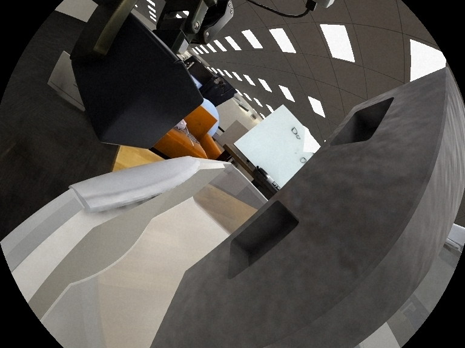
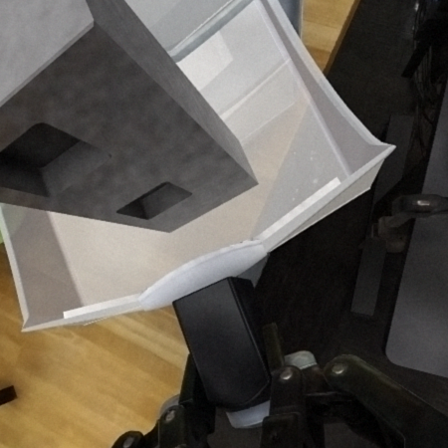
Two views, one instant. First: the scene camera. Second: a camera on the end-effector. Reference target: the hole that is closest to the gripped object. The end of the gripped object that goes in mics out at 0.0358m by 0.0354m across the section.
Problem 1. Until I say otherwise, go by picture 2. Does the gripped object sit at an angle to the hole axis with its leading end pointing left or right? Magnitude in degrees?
Right, 3°
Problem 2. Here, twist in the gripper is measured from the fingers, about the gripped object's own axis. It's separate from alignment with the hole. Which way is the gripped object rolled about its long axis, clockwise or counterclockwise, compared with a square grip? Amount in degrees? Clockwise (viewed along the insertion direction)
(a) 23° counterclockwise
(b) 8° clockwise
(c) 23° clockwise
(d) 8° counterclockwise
d
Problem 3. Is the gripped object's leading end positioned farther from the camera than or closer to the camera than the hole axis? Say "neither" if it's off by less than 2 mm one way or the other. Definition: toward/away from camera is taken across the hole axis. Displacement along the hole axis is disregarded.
Closer
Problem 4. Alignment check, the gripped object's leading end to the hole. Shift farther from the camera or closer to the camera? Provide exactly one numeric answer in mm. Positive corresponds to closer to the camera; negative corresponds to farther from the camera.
-13.1
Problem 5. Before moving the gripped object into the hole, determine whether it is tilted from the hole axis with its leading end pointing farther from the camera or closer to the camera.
Farther
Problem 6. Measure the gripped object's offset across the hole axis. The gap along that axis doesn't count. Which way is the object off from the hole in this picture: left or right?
right
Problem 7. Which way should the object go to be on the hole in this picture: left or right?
left
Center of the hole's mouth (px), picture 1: [257, 234]
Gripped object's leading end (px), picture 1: [159, 116]
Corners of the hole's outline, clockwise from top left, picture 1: [230, 241], [277, 199], [301, 221], [227, 281]
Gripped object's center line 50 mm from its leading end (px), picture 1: [117, 53]
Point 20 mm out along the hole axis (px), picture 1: [226, 205]
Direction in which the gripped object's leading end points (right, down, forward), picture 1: [0.62, 0.79, 0.02]
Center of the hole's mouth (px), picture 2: [156, 202]
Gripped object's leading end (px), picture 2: [213, 290]
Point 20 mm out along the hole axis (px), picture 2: [168, 232]
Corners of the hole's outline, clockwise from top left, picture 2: [114, 212], [166, 180], [193, 194], [148, 220]
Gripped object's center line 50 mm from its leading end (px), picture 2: [246, 381]
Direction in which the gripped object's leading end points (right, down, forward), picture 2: [-0.34, -0.92, 0.21]
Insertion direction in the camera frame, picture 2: [-0.39, -0.91, 0.12]
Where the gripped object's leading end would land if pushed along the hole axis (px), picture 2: [169, 187]
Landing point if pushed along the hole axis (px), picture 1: [278, 237]
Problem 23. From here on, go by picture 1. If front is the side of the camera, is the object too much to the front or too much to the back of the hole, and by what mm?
Too much to the front, 16.1 mm.
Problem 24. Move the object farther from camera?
Yes
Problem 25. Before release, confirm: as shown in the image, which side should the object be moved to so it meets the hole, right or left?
Left
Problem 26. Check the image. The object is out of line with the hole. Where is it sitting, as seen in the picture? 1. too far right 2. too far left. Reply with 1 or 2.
1
